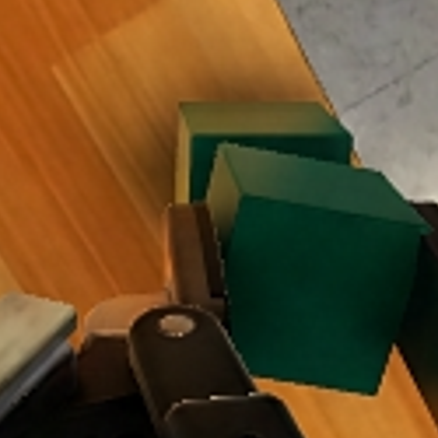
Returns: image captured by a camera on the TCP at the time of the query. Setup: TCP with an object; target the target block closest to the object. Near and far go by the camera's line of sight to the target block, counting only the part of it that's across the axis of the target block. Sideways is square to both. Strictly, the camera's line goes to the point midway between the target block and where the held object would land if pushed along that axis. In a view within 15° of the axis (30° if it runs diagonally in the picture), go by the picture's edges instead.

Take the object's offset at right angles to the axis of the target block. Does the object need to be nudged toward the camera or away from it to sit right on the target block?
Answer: Toward it

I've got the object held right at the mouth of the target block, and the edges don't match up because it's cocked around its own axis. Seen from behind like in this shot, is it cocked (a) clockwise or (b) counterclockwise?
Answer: a

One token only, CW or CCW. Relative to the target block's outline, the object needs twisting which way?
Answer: CCW

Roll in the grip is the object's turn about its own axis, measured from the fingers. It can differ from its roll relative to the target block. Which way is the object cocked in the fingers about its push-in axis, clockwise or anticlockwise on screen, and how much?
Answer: clockwise, 11.9°
